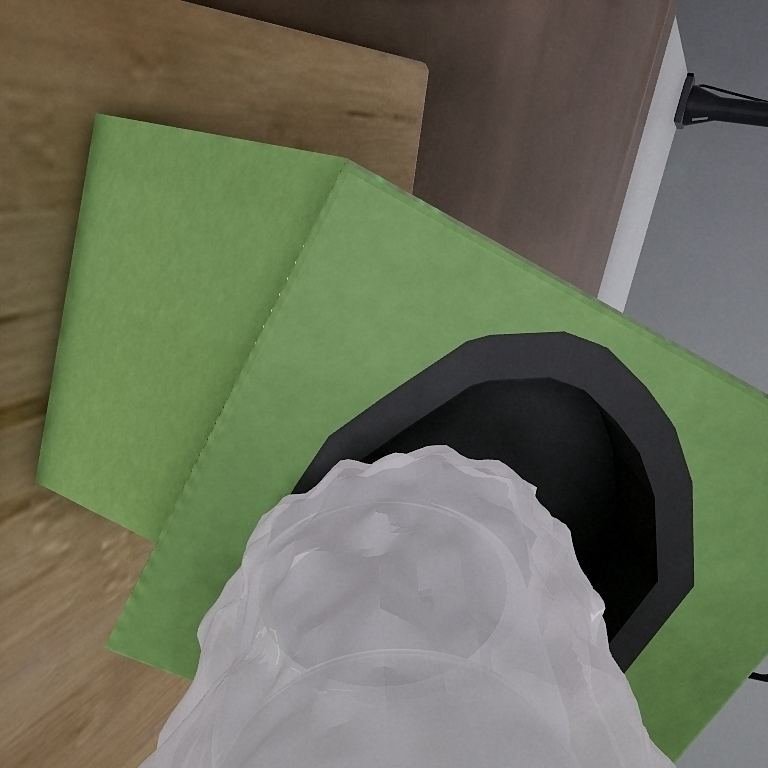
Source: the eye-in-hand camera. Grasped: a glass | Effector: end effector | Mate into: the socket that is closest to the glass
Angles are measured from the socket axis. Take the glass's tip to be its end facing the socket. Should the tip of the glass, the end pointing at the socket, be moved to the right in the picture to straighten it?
No
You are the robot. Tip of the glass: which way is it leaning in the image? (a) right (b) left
a
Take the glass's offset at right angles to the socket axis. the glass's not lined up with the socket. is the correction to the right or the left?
to the right
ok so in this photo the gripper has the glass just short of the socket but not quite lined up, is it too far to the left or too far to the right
too far to the left
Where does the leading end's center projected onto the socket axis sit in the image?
(496, 576)
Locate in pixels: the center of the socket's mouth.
(490, 559)
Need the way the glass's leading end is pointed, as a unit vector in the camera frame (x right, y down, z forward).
[-0.04, -0.44, 0.90]
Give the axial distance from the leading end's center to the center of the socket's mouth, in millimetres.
4.6 mm
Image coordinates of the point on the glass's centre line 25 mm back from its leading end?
(412, 739)
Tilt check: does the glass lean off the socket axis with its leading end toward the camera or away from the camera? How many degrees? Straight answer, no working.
Toward, 7 deg
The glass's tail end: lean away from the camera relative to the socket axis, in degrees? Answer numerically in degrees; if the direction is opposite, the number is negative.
7
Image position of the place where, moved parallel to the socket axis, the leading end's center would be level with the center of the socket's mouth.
(397, 574)
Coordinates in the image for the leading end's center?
(399, 591)
